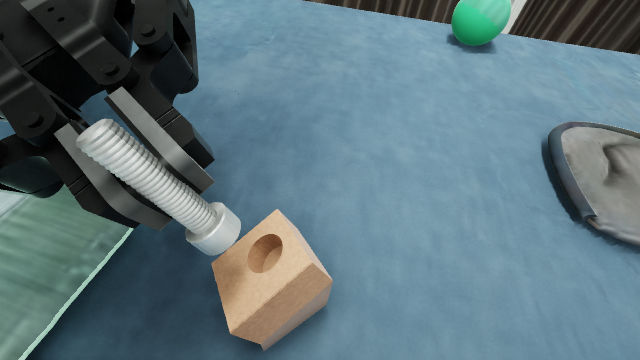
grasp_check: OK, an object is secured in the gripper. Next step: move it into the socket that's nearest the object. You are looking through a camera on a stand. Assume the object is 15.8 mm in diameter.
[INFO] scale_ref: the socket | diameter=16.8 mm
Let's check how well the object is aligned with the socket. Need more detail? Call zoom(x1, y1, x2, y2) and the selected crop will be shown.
zoom(10, 20, 350, 360)
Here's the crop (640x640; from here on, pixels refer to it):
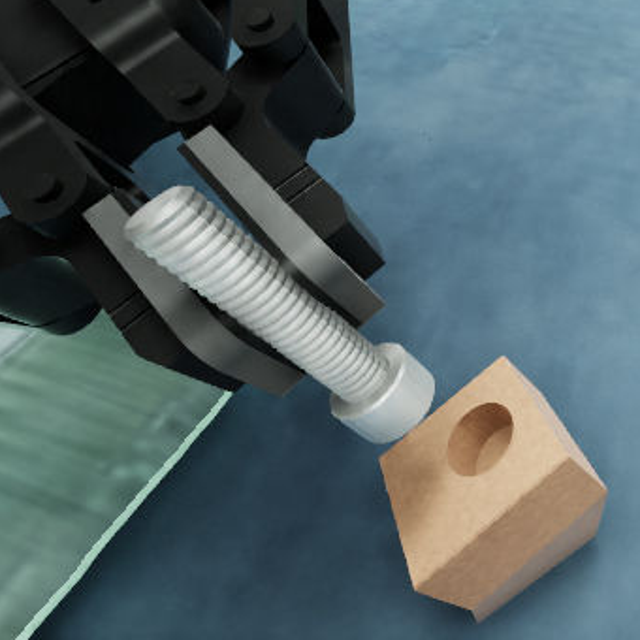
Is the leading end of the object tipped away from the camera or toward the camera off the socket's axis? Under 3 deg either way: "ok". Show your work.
If it were straight, the object would be seen about 53° from end-on
It's seen about 52° from end-on
Its tail end leans 53 - 52 = 1° toward the camera, so its leading end points away from the camera
So: ok
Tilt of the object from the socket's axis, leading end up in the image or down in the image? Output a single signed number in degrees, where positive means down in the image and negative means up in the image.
3
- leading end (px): (401, 406)
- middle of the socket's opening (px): (479, 438)
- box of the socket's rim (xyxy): [446, 402, 513, 476]
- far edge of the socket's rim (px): (457, 422)
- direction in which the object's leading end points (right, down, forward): [0.39, 0.64, 0.67]
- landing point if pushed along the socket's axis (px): (466, 451)
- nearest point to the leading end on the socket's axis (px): (417, 391)
